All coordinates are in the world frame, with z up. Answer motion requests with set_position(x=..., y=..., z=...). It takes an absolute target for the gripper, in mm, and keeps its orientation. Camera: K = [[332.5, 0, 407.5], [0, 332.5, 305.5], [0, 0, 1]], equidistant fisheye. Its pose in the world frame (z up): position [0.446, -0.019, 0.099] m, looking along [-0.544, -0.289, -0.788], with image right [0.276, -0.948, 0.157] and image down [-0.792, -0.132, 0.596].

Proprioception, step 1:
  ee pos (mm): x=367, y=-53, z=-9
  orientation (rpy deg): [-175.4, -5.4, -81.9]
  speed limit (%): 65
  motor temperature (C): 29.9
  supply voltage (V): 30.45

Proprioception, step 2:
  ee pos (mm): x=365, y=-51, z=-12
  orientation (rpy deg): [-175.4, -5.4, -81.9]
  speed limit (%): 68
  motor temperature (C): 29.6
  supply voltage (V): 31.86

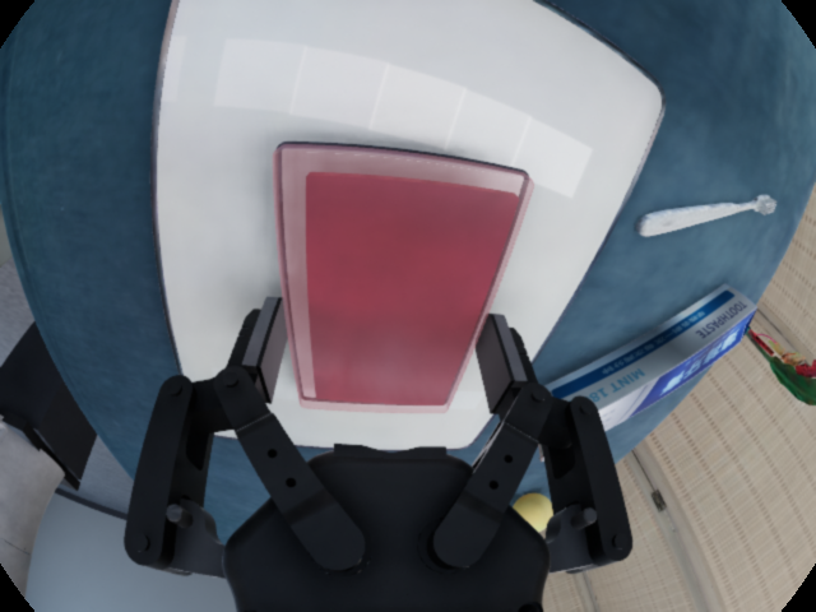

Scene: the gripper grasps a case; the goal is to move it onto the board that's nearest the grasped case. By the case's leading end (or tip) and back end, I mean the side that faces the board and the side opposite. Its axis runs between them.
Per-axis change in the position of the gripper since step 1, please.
x=-2, y=2, z=-3
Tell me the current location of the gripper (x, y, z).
x=365, y=-51, z=-12
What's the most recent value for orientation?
[-175.4, -5.4, -81.9]
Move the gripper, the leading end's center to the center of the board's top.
set_position(x=364, y=-52, z=-29)
